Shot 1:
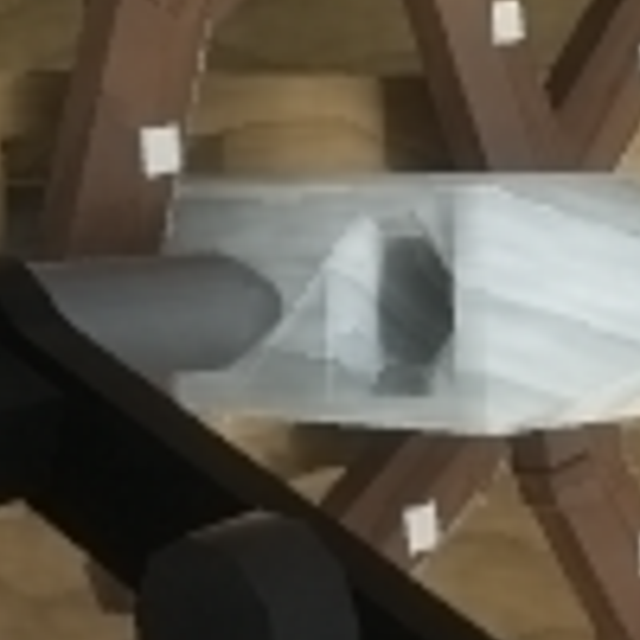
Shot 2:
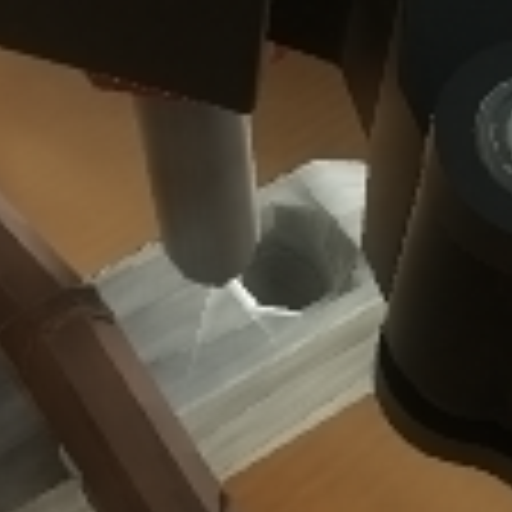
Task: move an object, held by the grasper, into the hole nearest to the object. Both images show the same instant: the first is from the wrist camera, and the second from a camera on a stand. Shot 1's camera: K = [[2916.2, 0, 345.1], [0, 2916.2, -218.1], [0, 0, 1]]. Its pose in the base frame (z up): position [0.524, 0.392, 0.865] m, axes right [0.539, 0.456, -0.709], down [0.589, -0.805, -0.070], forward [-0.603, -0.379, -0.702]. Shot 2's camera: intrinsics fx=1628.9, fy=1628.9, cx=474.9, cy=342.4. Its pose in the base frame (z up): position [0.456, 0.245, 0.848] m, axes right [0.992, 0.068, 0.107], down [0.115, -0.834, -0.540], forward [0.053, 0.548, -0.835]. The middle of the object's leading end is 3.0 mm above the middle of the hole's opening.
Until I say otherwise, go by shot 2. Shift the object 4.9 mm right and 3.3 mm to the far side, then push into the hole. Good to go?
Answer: Not yet. Swing the object's back end 3° right and 3° to the far side, pivoting on its leading end. Then make that move, and push it straight in.
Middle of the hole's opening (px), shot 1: (388, 302)
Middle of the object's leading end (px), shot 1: (270, 304)
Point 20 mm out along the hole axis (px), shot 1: (97, 325)
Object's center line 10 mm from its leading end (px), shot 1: (119, 318)
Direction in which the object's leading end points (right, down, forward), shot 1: [0.76, 0.04, 0.65]
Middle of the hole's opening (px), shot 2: (287, 258)
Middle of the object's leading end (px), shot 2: (216, 273)
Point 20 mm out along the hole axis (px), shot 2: (290, 67)
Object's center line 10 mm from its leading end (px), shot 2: (203, 189)
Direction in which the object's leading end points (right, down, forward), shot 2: [-0.06, 0.49, 0.87]
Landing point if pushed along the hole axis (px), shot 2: (217, 297)
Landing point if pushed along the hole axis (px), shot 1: (311, 301)
